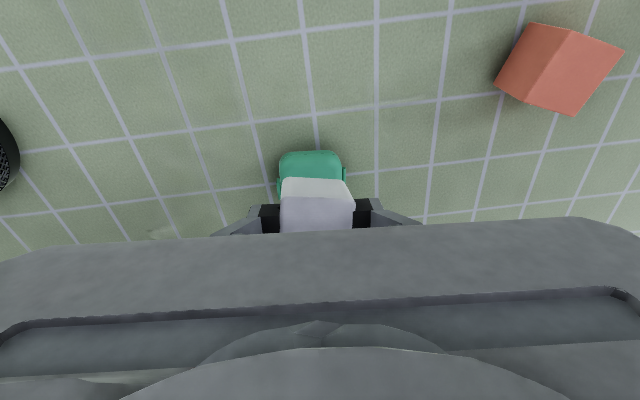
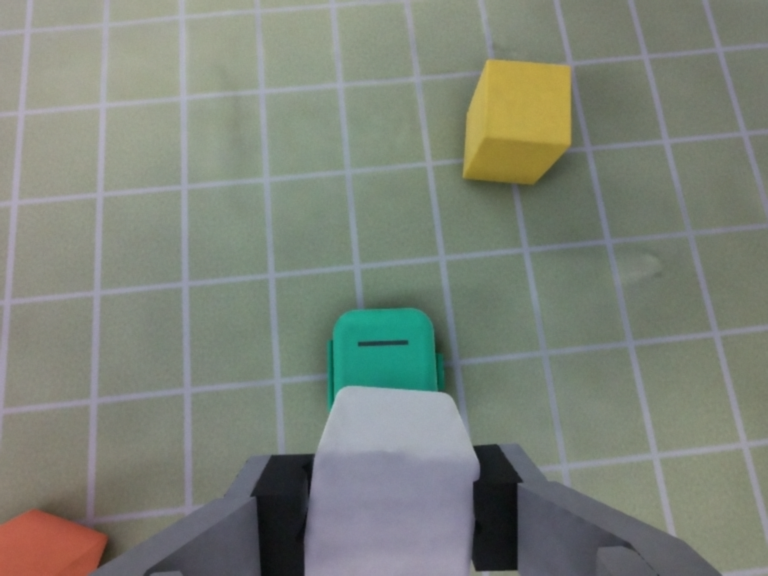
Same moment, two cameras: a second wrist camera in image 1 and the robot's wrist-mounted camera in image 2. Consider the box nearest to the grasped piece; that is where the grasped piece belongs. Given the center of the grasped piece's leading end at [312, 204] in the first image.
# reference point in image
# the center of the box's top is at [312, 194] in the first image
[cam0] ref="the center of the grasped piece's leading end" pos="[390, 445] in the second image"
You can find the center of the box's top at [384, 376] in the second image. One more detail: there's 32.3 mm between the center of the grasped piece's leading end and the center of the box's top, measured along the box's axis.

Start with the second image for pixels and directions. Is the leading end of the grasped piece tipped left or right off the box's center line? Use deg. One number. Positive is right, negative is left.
-2
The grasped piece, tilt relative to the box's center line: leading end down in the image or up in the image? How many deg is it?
up, 11 deg
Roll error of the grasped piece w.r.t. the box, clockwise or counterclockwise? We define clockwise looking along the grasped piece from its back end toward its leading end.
clockwise
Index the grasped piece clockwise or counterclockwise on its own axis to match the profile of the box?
counterclockwise
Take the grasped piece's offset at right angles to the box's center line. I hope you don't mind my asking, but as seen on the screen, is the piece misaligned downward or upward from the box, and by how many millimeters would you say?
Downward, 16.0 mm
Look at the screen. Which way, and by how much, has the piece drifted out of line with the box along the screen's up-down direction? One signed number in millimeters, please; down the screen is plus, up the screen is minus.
+16.0 mm
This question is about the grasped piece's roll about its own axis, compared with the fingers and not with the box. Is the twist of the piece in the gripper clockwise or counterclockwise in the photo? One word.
clockwise
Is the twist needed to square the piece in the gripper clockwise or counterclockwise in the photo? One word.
counterclockwise
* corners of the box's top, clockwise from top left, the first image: [281, 165], [339, 161], [339, 219], [289, 222]
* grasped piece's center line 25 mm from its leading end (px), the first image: [312, 228]
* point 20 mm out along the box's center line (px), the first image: [314, 213]
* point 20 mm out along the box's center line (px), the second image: [385, 381]
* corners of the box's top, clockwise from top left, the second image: [336, 317], [427, 313], [435, 439], [338, 443]
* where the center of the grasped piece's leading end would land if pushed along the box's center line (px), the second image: [388, 421]
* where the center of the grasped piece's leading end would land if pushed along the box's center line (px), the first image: [310, 173]
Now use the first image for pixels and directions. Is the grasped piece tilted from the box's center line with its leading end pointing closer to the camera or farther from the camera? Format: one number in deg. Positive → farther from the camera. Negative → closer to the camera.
11
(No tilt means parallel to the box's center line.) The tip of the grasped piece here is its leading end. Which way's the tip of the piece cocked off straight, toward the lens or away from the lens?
Away
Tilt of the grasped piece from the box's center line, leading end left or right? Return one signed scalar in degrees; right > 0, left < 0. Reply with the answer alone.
1
